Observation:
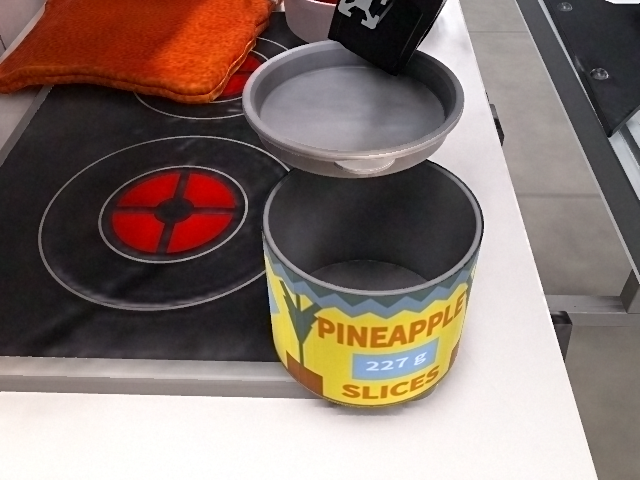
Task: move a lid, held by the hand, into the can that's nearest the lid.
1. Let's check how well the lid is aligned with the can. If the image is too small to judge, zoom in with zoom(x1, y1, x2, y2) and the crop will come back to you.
zoom(180, 0, 560, 380)
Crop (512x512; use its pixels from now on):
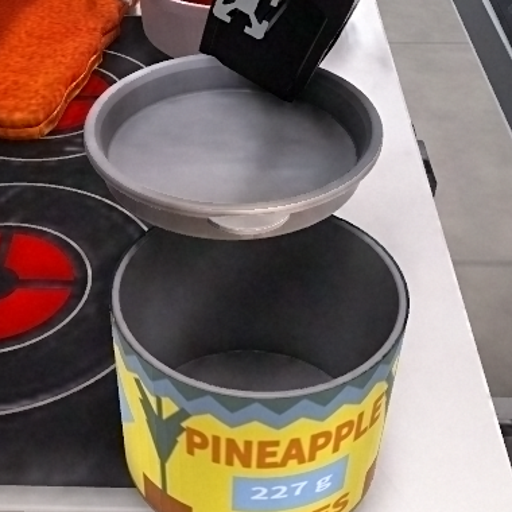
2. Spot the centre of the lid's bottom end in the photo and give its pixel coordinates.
[231, 160]
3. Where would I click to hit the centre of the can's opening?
[257, 287]
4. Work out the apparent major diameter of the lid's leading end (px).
260
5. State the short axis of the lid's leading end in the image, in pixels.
145
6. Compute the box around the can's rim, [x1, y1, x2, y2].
[118, 204, 398, 391]
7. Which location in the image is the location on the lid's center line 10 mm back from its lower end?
[232, 120]
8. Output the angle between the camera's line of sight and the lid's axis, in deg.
57
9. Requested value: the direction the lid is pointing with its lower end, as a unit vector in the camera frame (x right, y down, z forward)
[0.02, 0.72, 0.69]
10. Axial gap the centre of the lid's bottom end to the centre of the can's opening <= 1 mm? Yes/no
no
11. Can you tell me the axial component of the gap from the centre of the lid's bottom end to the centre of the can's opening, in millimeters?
13
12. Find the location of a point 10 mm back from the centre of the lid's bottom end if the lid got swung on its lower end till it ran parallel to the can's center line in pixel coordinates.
[232, 120]
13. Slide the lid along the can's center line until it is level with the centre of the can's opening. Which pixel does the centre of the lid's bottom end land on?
[230, 208]
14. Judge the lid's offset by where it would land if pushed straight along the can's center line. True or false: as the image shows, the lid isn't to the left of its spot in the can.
False
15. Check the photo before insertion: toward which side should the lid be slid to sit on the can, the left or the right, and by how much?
The right, 7 mm
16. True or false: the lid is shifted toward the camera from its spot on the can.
False
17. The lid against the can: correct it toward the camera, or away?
toward the camera
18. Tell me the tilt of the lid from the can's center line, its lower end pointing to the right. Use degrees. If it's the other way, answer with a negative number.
0
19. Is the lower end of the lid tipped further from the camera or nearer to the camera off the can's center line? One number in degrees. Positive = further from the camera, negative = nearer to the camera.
0
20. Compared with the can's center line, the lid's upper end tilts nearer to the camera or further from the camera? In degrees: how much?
0°
